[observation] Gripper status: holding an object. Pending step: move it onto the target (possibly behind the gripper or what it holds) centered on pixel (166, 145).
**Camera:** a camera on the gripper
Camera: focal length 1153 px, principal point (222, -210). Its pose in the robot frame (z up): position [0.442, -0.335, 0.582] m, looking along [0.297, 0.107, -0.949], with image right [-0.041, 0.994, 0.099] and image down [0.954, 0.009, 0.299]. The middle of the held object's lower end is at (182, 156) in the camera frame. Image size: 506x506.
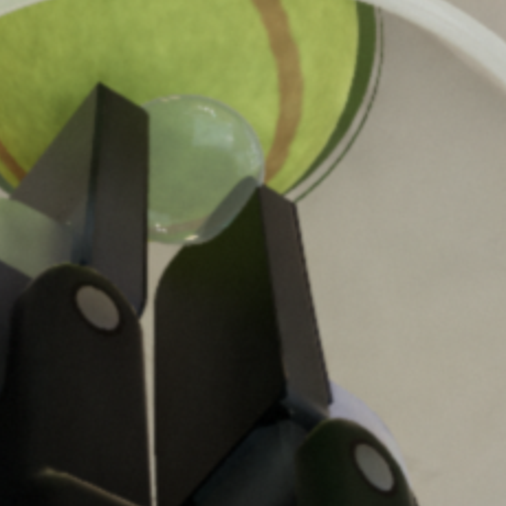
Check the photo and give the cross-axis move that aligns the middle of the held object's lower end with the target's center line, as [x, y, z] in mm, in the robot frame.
[2.3, -1.7, 0.0]

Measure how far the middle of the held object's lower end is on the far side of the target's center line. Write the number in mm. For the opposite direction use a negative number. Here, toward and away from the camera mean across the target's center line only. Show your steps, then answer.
Leading end at (182, 156), target at (166, 145)
Gap along the axis ≈ 5.9 mm
Pushed straight on, it lands at (179, 130)
Its miss has a component of 13.2 px to the near side
Scale that way ≈ 6.41 px/mm
Offset = 13.2 / 6.41 = 2.1 mm
Answer: -2.1

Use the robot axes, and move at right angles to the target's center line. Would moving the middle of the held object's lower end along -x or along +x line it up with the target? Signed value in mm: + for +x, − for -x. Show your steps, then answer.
Move right ≈ -1.9 mm, along [-0.11, 0.99, 0.00]
Move to the far side ≈ 2.1 mm, along [0.99, 0.11, 0.00]
x: -1.9 × -0.11 + 2.1 × 0.99 = 2.3 mm
Answer: 2.3

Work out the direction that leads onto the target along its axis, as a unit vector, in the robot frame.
[0.00, 0.00, -1.00]

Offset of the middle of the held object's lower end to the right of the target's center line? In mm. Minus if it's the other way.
1.9

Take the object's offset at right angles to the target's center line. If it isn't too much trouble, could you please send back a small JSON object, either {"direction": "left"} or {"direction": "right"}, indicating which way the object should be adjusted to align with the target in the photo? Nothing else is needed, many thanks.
{"direction": "left"}

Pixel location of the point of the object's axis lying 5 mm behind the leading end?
(183, 179)

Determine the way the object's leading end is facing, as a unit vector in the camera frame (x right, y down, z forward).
[-0.06, -0.27, 0.96]

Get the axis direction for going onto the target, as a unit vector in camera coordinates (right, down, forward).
[-0.10, -0.30, 0.95]

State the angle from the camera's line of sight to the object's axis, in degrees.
33
